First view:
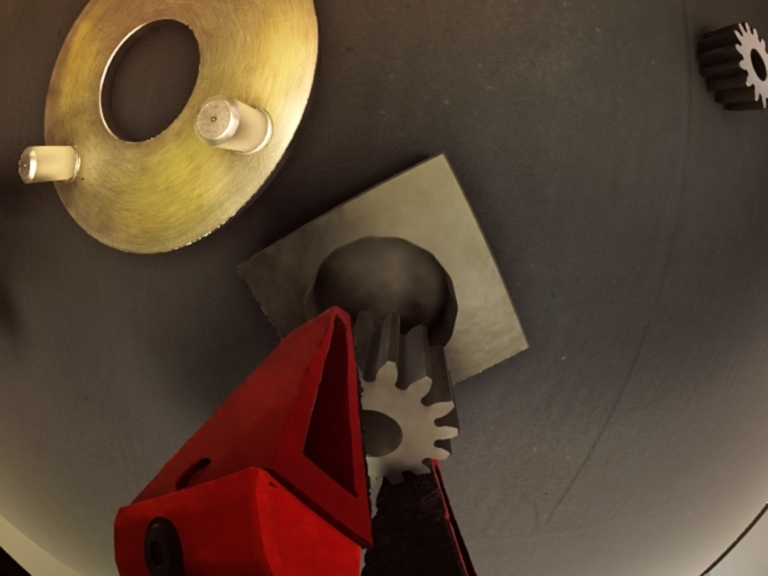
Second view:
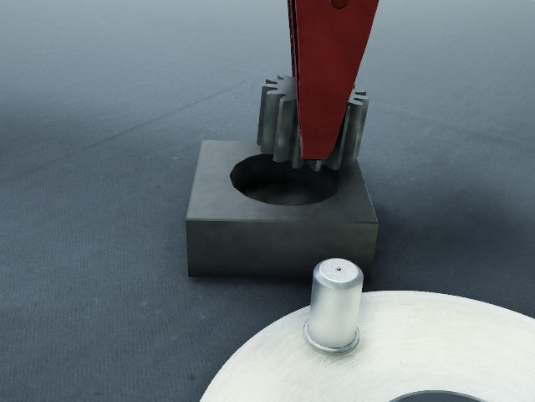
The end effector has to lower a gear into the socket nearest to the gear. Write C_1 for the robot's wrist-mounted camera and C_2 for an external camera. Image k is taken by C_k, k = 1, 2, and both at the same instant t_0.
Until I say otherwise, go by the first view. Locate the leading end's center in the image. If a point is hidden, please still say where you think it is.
(377, 374)
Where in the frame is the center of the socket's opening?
(380, 313)
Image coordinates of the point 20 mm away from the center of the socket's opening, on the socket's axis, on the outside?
(379, 344)
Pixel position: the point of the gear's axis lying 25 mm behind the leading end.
(368, 433)
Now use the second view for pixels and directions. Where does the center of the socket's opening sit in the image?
(286, 176)
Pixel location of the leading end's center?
(307, 148)
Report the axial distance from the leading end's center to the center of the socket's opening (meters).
0.0053 m
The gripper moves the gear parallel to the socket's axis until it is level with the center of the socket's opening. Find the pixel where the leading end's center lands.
(306, 160)
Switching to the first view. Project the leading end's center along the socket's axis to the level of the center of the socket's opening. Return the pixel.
(377, 365)
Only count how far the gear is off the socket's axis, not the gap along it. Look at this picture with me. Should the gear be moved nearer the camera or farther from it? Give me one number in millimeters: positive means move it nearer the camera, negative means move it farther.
+17.4 mm
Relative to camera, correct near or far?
Near
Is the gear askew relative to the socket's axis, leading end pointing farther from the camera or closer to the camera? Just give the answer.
Closer
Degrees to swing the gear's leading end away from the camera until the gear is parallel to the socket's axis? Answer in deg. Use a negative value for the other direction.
3
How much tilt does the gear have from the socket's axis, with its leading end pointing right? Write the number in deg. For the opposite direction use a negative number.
3
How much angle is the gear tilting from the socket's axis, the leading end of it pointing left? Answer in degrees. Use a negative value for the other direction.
-3
